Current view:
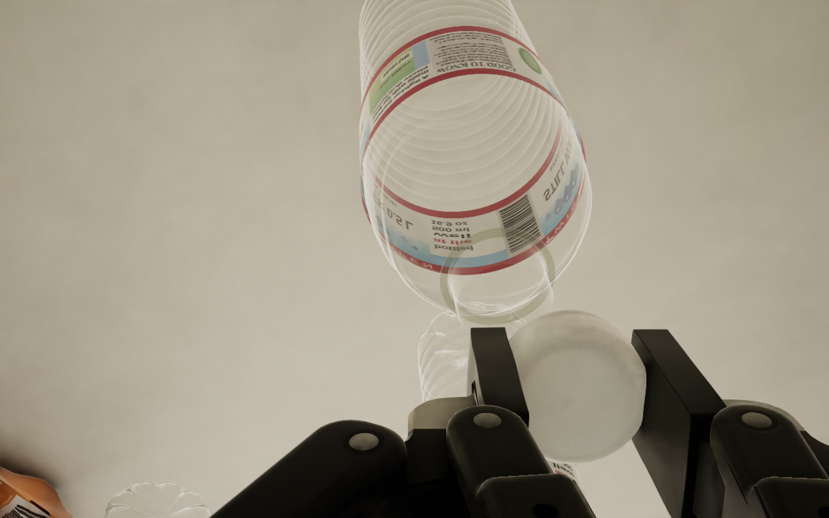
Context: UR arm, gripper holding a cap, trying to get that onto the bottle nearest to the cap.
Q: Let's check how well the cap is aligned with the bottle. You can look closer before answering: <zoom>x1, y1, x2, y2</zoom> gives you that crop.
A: <zoom>400, 190, 690, 480</zoom>
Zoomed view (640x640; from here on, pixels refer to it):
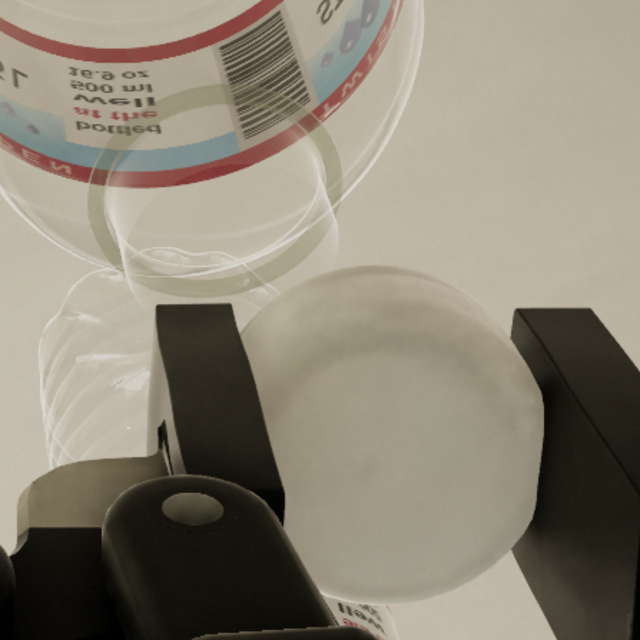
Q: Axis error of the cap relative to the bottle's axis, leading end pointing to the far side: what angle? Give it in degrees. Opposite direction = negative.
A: 20
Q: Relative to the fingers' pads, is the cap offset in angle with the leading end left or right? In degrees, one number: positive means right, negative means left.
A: 0
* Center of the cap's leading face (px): (367, 413)
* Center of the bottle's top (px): (231, 253)
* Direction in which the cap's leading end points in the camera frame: [-0.01, -0.24, 0.97]
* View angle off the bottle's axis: 38°
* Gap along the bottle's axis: 28.0 mm
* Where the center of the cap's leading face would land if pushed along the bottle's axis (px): (303, 230)
